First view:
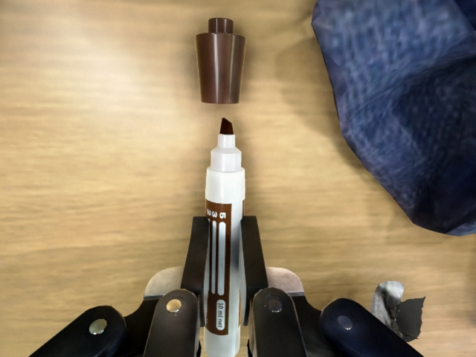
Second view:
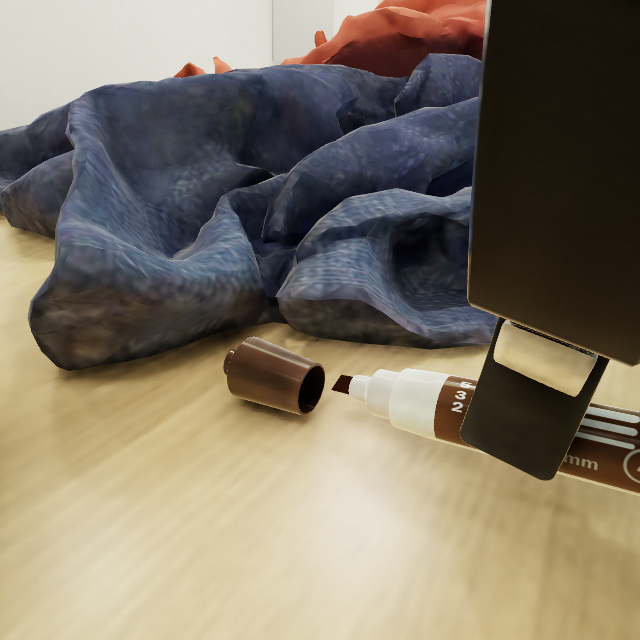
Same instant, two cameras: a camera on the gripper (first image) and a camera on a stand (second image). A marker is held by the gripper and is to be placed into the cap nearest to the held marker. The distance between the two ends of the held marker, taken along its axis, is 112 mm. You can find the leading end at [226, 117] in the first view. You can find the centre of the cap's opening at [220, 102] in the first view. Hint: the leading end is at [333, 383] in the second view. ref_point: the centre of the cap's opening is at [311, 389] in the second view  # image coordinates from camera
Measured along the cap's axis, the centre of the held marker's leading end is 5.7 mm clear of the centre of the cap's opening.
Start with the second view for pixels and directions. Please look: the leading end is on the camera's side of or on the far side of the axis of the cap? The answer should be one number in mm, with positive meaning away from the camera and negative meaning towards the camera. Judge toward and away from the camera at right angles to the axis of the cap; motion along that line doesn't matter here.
0
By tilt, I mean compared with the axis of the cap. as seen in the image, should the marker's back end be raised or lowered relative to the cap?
it should be lowered.
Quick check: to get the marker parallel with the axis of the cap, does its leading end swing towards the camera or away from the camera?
towards
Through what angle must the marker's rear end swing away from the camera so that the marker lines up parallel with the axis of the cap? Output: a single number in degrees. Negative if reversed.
3.8
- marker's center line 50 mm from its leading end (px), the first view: [223, 232]
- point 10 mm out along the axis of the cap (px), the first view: [219, 127]
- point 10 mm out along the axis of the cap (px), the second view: [342, 400]
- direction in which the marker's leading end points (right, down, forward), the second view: [-0.85, -0.15, 0.51]
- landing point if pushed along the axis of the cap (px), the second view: [316, 377]
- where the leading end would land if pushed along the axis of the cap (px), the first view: [226, 103]
